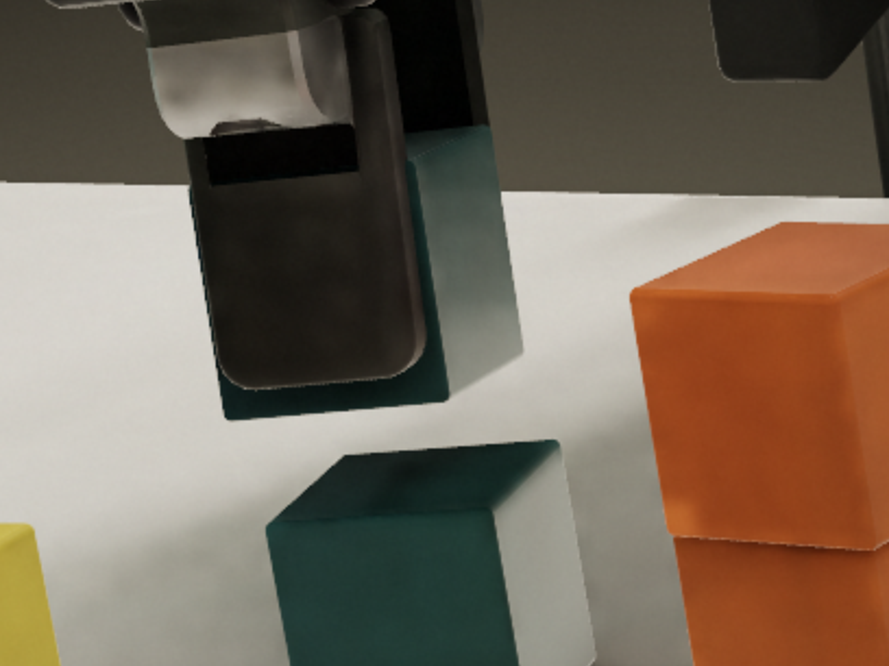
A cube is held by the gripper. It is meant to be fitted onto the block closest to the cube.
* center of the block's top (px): (413, 480)
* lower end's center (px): (376, 389)
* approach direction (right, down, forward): [0.17, 0.95, 0.25]
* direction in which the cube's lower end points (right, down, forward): [0.15, 0.97, 0.16]
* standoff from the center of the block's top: 10 mm
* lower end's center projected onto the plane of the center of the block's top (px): (392, 477)
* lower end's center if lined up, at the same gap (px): (397, 391)
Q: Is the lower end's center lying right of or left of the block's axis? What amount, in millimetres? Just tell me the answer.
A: 2 mm left
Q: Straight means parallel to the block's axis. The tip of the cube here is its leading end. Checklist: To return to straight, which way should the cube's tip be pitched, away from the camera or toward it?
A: The tip should be pitched 5° away from the camera.
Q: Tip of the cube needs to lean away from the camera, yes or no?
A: Yes
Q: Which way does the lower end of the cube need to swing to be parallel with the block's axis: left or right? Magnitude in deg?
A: 1° right
